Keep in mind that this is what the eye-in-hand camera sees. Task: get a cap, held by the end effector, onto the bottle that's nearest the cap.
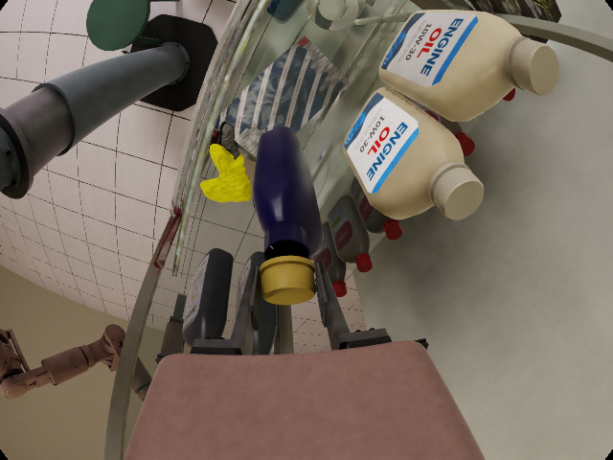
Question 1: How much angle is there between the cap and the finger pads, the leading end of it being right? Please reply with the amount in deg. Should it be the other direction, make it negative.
0
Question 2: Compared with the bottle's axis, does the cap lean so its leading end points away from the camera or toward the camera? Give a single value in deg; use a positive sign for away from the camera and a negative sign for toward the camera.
-13
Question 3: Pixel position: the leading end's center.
(287, 269)
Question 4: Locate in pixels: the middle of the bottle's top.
(286, 255)
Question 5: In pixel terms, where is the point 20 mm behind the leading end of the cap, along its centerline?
(288, 291)
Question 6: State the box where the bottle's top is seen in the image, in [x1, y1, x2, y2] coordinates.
[264, 239, 309, 269]
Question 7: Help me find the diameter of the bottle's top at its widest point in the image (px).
45 px
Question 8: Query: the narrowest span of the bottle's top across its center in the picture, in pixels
30 px
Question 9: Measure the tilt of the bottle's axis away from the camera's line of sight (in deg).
48°
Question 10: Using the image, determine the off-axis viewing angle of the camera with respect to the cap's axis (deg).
64°
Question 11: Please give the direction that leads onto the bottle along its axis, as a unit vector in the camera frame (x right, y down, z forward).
[-0.09, -0.67, 0.74]
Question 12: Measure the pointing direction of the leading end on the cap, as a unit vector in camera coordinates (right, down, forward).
[-0.09, -0.82, 0.56]
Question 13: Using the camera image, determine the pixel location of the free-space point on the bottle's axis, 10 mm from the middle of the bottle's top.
(287, 264)
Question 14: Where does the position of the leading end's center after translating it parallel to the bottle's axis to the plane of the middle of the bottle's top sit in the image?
(286, 255)
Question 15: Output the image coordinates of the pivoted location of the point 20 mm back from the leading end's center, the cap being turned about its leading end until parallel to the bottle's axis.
(288, 288)
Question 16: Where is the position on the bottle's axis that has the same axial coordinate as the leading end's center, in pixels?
(287, 268)
